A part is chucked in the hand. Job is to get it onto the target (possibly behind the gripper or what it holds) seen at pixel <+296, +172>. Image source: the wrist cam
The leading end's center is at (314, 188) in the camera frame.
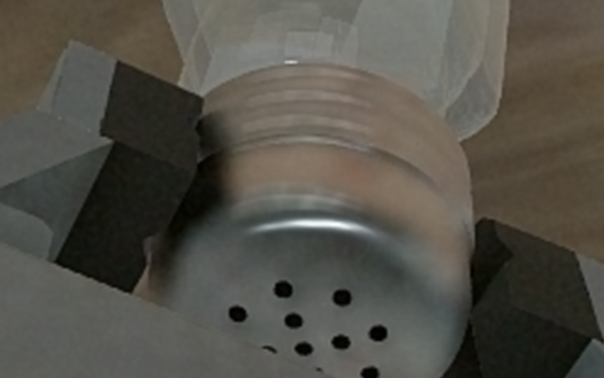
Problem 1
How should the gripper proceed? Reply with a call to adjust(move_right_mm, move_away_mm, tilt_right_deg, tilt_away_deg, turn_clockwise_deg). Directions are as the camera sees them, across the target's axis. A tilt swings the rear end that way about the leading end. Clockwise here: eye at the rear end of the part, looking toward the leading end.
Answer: adjust(-2.2, 0.1, -5, 0, 0)
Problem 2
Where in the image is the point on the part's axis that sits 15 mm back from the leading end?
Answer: (307, 290)
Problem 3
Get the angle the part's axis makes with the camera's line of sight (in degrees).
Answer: 41
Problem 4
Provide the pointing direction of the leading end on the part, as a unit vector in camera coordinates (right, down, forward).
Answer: [0.11, -0.52, 0.85]
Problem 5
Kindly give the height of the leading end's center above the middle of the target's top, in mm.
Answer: 2
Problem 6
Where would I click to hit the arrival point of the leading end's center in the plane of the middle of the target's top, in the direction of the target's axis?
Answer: (316, 176)
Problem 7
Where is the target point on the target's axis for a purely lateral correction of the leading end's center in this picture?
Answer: (293, 184)
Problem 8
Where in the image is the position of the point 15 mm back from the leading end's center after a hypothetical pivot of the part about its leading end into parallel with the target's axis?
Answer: (294, 288)
